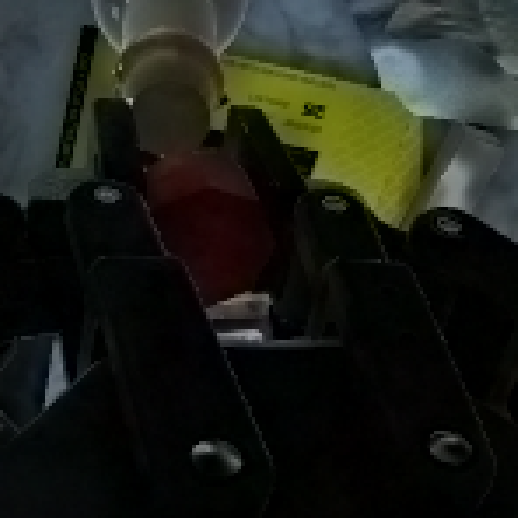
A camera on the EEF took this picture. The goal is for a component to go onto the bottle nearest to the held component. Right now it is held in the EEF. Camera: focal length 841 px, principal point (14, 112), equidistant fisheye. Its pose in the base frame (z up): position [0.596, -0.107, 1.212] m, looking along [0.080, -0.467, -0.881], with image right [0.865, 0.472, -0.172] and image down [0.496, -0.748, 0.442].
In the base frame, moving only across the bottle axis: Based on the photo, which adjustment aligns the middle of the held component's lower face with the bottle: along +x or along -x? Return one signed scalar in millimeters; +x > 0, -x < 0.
-4.2
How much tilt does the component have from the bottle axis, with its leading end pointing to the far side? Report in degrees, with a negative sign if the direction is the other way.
+3
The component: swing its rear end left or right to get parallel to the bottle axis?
Left
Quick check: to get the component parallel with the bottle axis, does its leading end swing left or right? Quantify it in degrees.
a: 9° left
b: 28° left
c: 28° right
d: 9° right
d
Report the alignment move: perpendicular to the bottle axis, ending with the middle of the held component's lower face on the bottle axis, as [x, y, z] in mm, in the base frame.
[-4.2, -1.8, 0.0]
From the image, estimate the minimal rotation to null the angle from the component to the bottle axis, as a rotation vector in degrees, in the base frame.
[8, -6, 0]
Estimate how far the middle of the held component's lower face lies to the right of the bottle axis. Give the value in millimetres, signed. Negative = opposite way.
+4.4
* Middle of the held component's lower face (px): (191, 208)
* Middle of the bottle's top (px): (168, 120)
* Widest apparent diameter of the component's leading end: 131 px
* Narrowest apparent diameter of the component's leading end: 111 px
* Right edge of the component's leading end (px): (255, 202)
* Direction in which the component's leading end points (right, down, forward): [0.01, -0.38, 0.92]
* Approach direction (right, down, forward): [0.17, -0.44, 0.88]
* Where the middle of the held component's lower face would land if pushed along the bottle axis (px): (189, 123)
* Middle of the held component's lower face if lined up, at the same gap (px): (166, 204)
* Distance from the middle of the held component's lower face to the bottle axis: 4.5 mm
